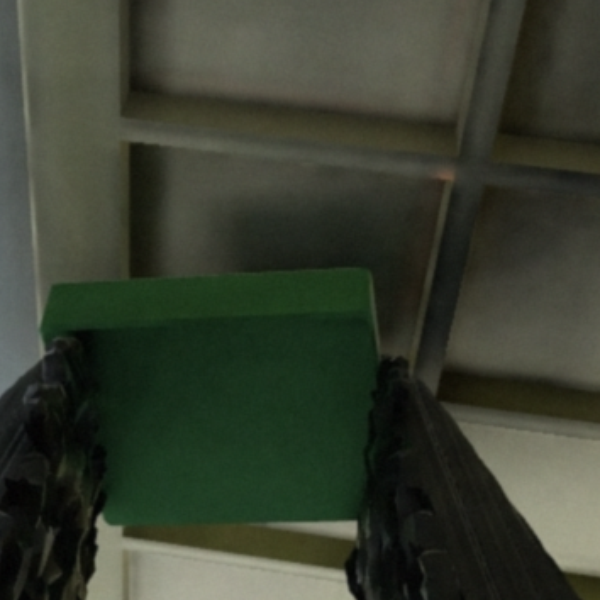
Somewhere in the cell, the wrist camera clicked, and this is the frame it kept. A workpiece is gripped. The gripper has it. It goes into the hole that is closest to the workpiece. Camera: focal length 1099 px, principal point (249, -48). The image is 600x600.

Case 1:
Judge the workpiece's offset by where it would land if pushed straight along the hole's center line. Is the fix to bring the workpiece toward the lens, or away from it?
Toward the lens, 5.6 mm.
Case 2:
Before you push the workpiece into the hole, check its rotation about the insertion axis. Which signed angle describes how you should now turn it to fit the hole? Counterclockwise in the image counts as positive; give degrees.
-11°
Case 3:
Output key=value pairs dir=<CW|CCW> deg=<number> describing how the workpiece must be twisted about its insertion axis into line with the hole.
dir=CW deg=11
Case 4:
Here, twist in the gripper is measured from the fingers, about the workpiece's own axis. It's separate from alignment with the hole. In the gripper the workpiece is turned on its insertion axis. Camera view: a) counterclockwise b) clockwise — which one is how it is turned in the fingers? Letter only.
a
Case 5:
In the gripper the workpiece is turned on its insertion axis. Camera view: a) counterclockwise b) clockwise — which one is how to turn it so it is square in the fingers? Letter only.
b
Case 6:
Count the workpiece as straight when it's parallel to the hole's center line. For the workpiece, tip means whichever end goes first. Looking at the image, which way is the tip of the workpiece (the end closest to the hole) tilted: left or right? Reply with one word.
left
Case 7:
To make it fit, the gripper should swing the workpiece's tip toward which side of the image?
Right
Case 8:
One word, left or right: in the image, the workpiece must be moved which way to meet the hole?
right
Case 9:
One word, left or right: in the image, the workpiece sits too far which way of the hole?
left
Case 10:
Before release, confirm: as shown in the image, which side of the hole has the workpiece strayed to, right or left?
Left
